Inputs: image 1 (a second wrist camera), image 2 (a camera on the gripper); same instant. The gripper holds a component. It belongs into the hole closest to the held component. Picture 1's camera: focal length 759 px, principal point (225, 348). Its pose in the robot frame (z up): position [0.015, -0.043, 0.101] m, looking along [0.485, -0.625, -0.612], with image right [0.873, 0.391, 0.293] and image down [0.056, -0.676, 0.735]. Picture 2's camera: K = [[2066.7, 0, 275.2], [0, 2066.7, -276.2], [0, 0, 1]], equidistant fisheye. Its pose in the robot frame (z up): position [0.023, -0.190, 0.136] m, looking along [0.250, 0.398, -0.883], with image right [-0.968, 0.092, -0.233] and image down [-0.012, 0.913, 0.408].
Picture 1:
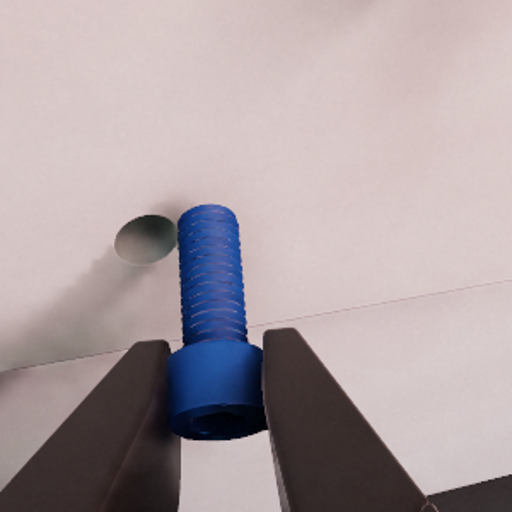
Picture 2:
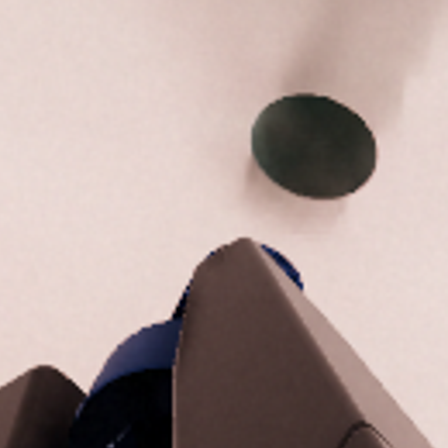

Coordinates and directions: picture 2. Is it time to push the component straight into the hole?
No. Swing the component's tail end 19° away from the camera, pivoting on its leading end. Shift the component 0.7 mm right and 9.8 mm towards the camera. Then guide it straight in.
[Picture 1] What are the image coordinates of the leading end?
(207, 222)
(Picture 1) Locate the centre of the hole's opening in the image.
(146, 241)
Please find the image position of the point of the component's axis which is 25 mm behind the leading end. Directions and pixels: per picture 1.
(219, 397)
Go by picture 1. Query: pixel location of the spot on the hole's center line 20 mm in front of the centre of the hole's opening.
(183, 344)
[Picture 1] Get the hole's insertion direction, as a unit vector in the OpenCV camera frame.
[-0.29, -0.73, 0.61]
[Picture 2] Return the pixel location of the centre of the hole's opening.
(313, 148)
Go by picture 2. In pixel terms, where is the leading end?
(248, 291)
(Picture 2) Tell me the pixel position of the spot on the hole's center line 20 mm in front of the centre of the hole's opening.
(243, 330)
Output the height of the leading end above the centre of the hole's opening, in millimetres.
5.8 mm
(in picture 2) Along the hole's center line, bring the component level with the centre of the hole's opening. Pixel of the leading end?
(267, 241)
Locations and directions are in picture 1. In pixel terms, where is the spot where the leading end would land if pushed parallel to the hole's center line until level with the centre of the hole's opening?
(196, 195)
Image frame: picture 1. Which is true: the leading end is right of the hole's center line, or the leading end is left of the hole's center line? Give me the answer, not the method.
right
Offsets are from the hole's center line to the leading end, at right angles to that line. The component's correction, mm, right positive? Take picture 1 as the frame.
-8.7 mm
